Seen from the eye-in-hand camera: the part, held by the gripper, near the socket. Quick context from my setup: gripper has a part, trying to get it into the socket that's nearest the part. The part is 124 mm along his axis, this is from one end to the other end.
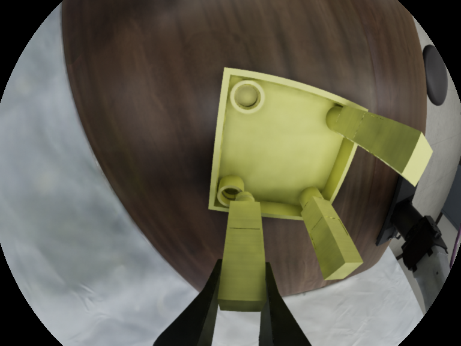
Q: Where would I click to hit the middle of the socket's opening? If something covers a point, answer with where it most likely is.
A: [230, 196]
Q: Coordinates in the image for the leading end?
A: [244, 198]
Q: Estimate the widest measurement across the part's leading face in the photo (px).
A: 17 px
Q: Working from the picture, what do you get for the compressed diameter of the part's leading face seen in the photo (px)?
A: 14 px
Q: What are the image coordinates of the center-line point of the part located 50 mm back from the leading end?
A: [243, 229]
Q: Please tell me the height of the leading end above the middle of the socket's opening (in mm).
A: 0.7 mm
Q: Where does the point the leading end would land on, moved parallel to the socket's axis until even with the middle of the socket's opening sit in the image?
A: [244, 197]
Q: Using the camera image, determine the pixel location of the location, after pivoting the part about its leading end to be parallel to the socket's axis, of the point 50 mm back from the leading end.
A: [244, 229]
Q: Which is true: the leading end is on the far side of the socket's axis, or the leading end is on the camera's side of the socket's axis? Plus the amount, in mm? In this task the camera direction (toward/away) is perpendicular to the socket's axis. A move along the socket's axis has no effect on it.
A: far side, 1.1 mm
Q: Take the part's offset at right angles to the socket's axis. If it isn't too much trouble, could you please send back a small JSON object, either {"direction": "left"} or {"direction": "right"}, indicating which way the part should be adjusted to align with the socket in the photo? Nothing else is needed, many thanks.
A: {"direction": "left"}
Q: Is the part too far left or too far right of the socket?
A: right
